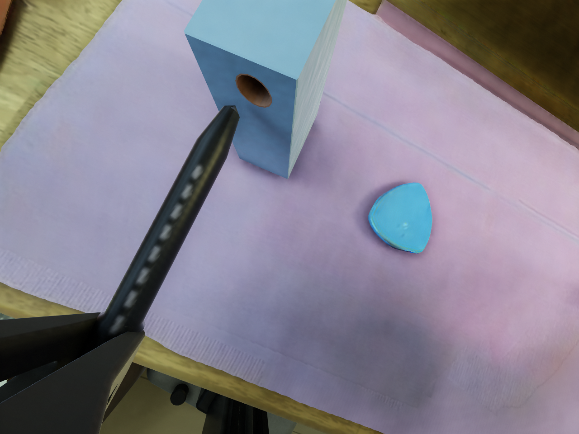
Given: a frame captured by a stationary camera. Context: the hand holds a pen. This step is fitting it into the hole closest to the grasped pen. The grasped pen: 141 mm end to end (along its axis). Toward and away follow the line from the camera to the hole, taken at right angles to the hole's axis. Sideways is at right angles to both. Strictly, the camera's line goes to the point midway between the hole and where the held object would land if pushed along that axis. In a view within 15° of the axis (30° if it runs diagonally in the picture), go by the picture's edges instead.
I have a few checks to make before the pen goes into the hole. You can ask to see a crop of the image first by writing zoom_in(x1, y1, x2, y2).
zoom_in(130, 30, 330, 230)
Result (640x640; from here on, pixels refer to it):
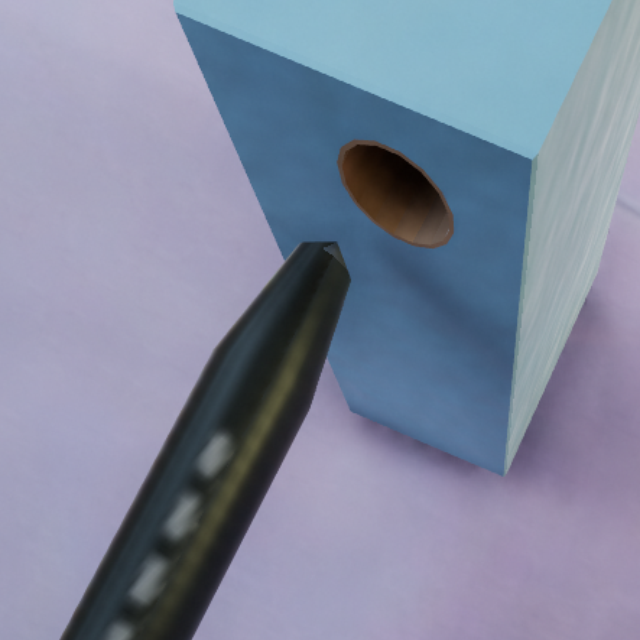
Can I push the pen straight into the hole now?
No. Swing the pen's back end 4° toward the camera, pivoting on its leading end. Shift the pen 3.1 mm right and 7.5 mm toward the camera. Then guide it straight in.
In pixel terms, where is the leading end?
(336, 241)
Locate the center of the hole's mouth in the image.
(396, 198)
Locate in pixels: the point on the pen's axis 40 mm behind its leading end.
(158, 579)
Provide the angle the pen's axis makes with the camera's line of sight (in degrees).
67°
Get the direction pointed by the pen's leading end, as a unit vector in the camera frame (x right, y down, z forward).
[0.43, -0.90, 0.10]
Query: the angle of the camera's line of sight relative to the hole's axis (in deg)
59°
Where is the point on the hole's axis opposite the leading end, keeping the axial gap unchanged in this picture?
(380, 228)
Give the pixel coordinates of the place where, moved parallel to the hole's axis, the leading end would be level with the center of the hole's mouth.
(351, 213)
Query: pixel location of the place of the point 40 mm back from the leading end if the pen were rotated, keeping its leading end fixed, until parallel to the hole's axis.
(159, 580)
